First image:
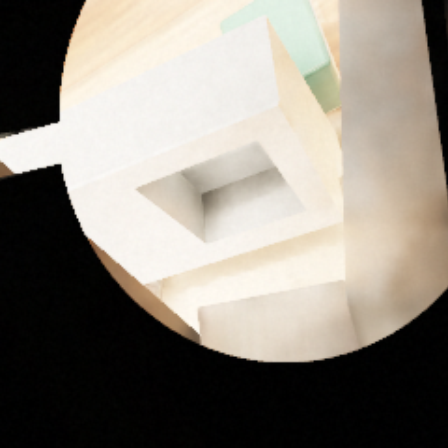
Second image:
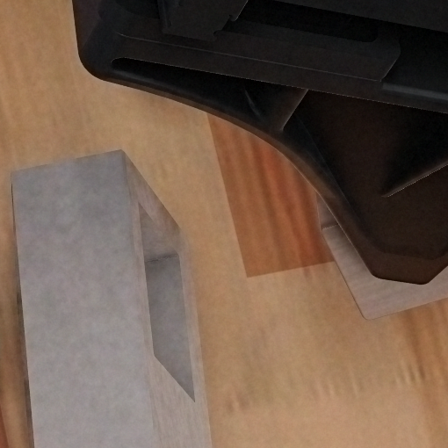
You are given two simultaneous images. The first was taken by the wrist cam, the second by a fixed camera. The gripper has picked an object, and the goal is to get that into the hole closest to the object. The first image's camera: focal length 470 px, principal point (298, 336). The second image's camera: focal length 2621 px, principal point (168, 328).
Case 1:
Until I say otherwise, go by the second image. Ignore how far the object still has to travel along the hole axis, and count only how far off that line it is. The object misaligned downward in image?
No
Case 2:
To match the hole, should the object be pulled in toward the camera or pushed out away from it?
Pulled in
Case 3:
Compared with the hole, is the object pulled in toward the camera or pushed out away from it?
Pushed out
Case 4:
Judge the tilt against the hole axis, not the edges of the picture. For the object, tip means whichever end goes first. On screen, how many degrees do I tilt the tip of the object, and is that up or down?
6°, up
